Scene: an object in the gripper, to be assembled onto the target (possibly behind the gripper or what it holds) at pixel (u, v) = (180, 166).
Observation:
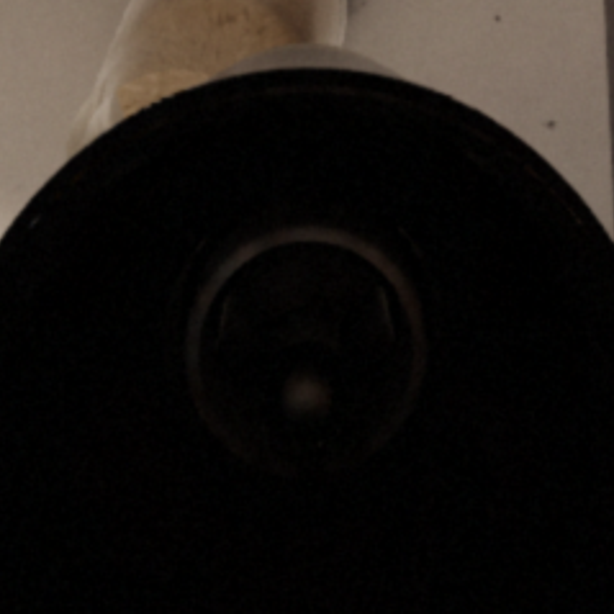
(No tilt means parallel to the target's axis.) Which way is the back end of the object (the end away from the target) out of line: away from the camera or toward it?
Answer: Toward it
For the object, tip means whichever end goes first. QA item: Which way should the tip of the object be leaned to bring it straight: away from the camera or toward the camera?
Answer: The tip should be leaned 11° toward the camera.
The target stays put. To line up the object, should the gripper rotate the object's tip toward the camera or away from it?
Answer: Rotate the tip 11° toward the camera.
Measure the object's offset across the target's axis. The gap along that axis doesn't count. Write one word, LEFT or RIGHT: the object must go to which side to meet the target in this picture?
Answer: LEFT
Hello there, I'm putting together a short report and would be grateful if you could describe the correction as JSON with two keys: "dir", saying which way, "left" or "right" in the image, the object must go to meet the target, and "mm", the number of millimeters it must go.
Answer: {"dir": "left", "mm": 21.4}
